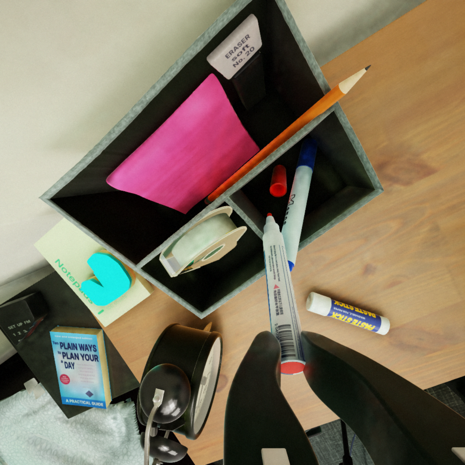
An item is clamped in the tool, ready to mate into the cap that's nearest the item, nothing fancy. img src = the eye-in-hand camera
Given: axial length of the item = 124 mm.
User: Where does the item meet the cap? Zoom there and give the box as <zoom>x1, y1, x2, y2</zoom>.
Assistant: <zoom>210, 150, 310, 250</zoom>
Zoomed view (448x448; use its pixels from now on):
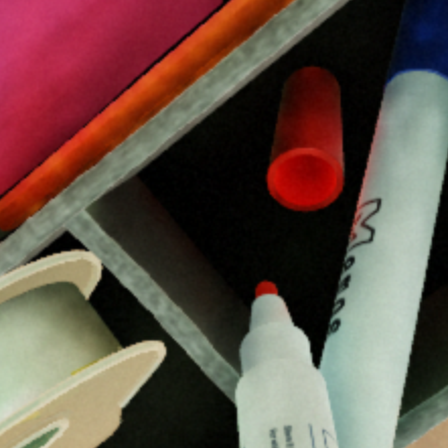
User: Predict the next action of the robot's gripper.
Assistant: Tilt the item's rear end 8° left and 2° farther from the camera, pivoting on its leading end. Shift the item 5.9 mm right and 4.4 mm closer to the camera. Then guide it straight in.
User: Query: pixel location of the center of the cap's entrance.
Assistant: (305, 180)
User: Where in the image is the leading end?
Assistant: (265, 287)
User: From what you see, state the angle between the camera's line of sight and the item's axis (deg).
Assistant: 37°
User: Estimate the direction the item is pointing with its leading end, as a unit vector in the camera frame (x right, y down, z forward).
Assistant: [0.02, -0.65, 0.76]
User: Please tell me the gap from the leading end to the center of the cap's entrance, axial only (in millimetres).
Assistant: 29.4 mm
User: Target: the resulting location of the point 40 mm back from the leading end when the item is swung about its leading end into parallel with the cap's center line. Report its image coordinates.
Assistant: (250, 441)
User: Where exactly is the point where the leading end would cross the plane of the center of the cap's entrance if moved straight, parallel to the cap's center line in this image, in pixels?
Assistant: (274, 196)
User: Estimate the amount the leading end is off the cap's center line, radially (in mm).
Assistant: 7.3 mm
